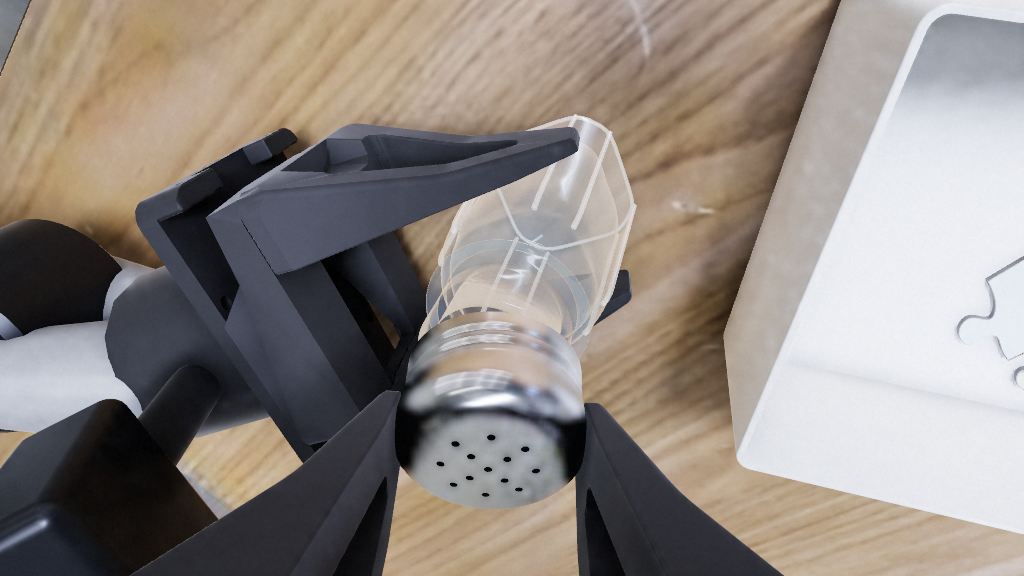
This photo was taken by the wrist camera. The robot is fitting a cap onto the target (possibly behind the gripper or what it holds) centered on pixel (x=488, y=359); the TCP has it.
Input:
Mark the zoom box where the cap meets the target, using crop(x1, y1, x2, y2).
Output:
crop(380, 240, 650, 510)
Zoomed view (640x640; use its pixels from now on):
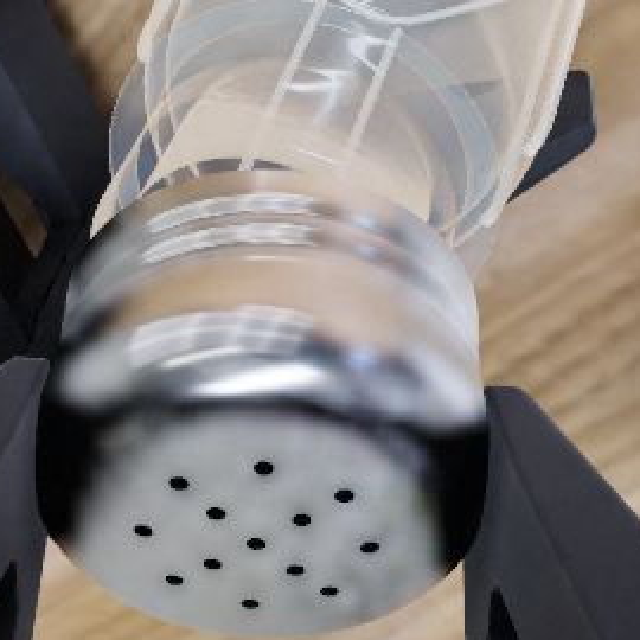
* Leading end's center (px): (272, 322)
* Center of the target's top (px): (257, 282)
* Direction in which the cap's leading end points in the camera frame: [0.03, -0.63, 0.78]
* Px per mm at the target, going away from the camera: 9.2
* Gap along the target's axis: 5.0 mm
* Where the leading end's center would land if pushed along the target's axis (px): (286, 285)
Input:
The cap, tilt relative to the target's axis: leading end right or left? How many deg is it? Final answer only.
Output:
Left, 13°
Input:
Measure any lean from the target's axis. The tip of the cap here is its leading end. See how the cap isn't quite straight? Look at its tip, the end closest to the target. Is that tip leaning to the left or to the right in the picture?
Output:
Left
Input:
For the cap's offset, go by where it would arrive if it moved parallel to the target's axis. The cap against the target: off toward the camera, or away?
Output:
toward the camera
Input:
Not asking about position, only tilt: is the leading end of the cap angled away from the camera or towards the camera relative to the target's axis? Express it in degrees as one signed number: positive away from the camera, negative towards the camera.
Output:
-4
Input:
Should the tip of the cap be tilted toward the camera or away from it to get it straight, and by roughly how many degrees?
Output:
Away from the camera, 4°
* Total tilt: 14°
